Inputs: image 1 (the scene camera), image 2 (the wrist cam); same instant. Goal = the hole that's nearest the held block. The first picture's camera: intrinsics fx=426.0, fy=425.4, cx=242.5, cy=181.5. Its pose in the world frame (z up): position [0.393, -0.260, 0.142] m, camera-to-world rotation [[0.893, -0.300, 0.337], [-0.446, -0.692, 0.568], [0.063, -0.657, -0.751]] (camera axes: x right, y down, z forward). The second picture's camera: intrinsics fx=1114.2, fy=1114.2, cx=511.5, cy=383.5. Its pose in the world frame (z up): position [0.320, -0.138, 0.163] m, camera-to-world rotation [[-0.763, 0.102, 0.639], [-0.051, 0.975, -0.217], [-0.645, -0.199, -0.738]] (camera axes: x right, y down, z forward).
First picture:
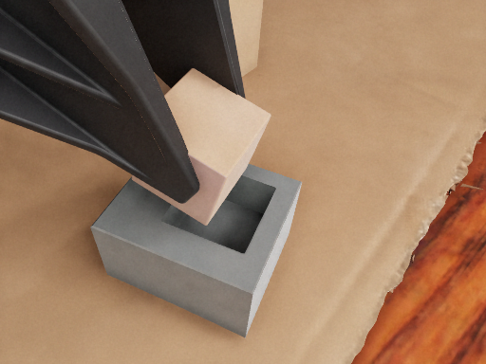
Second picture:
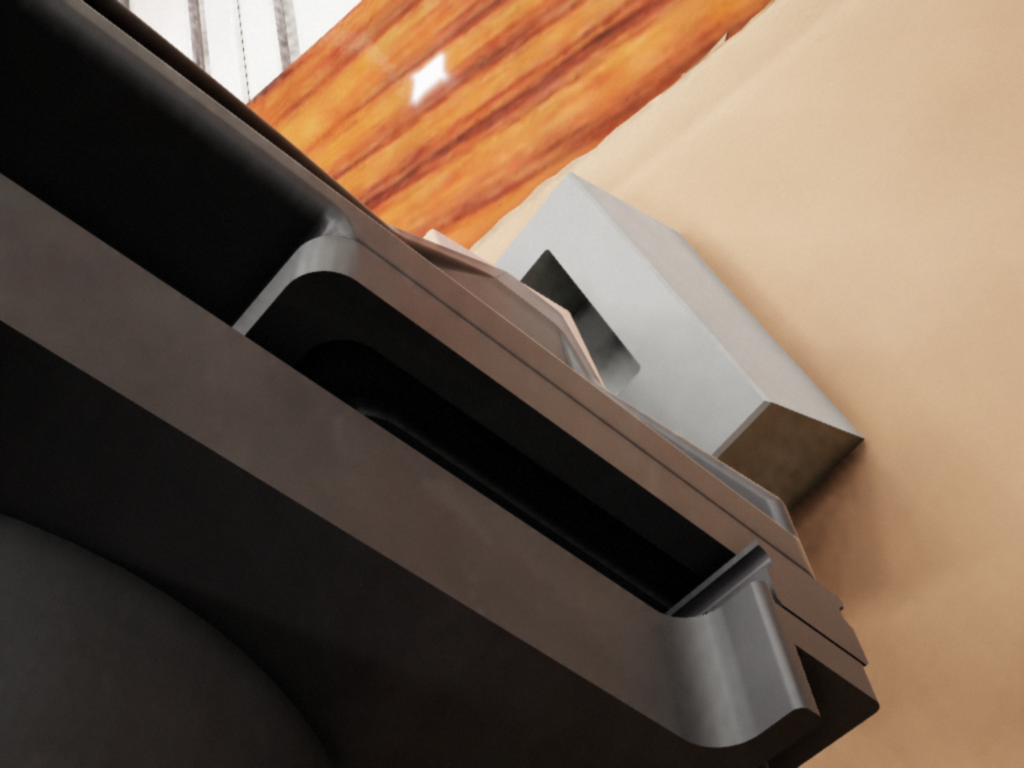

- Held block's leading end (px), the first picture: (191, 173)
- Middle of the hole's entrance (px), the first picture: (220, 203)
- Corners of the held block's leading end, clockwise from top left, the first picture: (179, 126), (247, 167), (206, 226), (130, 180)
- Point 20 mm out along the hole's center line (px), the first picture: (222, 163)
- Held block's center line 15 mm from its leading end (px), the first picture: (199, 147)
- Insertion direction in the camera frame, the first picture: [-0.06, 0.66, 0.75]
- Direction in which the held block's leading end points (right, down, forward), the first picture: [-0.26, 0.53, 0.81]
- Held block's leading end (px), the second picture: (533, 433)
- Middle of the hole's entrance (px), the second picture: (533, 373)
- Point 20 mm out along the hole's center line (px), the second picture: (448, 346)
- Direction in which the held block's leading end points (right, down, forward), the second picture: [0.71, 0.38, 0.59]
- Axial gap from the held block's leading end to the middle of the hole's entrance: 6.4 mm
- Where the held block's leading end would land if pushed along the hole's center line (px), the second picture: (558, 440)
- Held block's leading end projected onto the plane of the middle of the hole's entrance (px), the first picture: (192, 185)
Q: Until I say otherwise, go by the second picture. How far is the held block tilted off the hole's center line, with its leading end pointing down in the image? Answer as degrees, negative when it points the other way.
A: 9
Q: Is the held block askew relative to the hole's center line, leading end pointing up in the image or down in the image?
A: Down
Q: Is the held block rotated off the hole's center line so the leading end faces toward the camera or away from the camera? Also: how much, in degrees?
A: 10 deg toward
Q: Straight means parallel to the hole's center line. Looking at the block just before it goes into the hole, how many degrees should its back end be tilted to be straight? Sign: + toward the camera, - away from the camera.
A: +10°
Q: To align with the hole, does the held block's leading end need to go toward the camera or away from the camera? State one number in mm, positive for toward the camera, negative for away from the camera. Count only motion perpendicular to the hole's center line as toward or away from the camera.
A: -9.1
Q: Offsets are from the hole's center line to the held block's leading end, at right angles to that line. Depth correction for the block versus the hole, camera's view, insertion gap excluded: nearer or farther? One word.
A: farther
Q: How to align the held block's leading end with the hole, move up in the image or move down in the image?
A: Up
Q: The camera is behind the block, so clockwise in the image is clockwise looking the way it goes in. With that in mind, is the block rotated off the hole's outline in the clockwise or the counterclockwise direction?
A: It's rotated off in the clockwise direction.
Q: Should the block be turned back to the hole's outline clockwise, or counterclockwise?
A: counterclockwise
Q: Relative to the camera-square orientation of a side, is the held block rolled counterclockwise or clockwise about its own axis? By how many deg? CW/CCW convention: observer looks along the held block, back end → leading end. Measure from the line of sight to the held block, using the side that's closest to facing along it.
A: 29 deg clockwise
